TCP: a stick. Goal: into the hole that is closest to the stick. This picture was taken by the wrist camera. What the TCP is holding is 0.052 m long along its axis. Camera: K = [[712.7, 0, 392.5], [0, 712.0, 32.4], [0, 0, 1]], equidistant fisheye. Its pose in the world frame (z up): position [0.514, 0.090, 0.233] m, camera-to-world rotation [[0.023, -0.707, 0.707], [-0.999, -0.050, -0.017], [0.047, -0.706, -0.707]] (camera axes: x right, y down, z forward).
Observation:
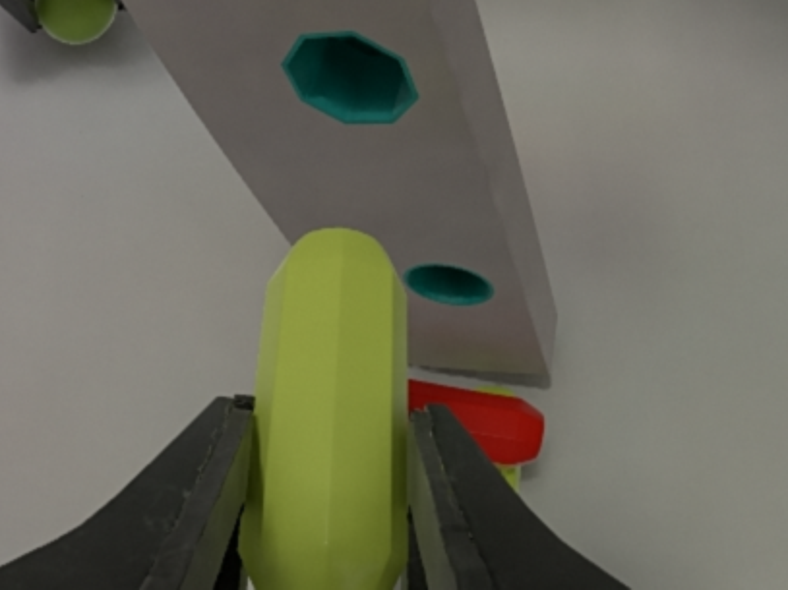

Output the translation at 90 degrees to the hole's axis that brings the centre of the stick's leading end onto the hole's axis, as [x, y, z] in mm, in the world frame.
[1.0, 4.9, 10.2]
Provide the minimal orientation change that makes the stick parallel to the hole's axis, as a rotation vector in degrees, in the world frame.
[-1, -5, -12]
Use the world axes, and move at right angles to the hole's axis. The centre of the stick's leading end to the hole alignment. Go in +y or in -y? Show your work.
Move right ≈ -6.7 mm, along [-0.19, -0.96, -0.18]
Move away from the camera ≈ -9.1 mm, along [0.04, 0.18, -0.98]
y: -6.7 × -0.96 + -9.1 × 0.18 = 4.8 mm
Answer: +y
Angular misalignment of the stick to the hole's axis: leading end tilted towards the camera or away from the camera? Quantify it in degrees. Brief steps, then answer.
If it were straight, the stick would be seen about 64° from end-on
It's seen about 57° from end-on
Its tail end leans 64 - 57 = 7° towards the camera, so its leading end points away from the camera
Answer: 7 degrees away
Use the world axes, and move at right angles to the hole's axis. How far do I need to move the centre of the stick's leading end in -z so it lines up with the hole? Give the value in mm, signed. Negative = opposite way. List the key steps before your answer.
Move right ≈ -6.7 mm, along [-0.19, -0.96, -0.18]
Move away from the camera ≈ -9.1 mm, along [0.04, 0.18, -0.98]
z: -6.7 × -0.18 + -9.1 × -0.98 = 10.1 mm
Answer: -10.1
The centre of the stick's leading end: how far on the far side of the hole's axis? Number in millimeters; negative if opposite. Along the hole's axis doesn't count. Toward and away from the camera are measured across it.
+9.1
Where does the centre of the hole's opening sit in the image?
(349, 81)
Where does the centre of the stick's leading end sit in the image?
(339, 250)
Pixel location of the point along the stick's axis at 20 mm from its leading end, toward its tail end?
(332, 373)
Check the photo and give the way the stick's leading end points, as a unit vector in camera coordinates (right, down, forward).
[0.01, -0.64, 0.77]
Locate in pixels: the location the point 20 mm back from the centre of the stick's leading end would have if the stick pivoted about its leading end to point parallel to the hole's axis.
(301, 373)
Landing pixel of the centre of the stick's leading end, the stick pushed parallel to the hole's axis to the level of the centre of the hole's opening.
(377, 126)
